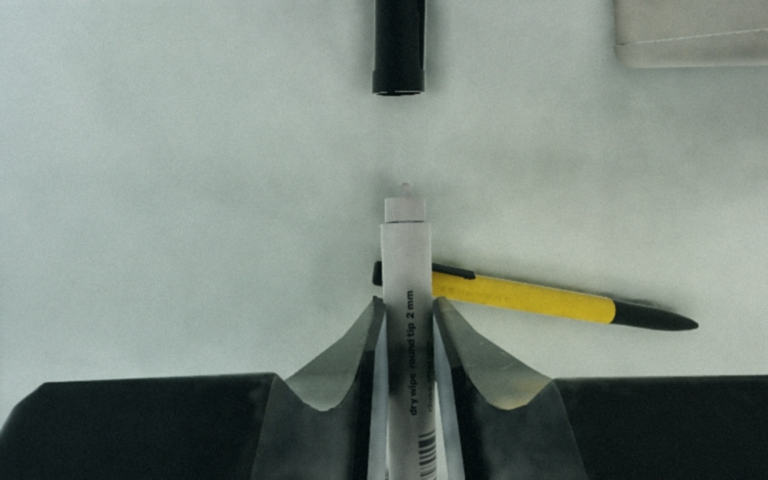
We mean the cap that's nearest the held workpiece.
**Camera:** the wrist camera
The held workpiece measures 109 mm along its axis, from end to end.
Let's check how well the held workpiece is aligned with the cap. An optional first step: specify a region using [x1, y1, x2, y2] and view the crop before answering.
[250, 70, 540, 360]
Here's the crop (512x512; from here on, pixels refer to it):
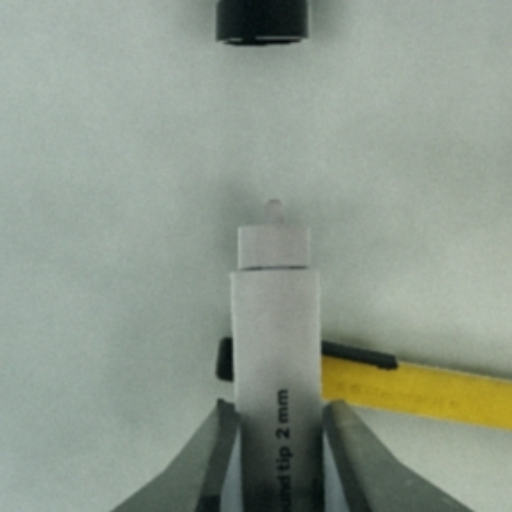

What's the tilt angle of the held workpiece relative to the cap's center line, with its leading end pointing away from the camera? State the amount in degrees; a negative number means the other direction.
14

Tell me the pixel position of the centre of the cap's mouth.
(262,41)

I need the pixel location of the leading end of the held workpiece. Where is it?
(273,198)

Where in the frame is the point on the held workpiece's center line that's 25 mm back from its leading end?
(278,338)

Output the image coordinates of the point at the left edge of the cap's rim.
(221,43)

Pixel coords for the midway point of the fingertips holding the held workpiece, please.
(277,396)

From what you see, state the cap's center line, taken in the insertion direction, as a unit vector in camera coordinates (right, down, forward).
[-0.03, -0.97, -0.24]

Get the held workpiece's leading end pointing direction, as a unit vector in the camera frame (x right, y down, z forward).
[-0.03, -1.00, 0.01]

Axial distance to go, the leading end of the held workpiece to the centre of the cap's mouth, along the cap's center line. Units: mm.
26.9 mm

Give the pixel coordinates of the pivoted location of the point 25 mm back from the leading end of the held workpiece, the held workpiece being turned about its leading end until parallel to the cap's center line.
(276,332)

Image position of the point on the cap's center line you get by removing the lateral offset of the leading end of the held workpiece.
(265,197)

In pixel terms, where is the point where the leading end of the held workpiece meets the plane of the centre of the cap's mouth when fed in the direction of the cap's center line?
(271,40)
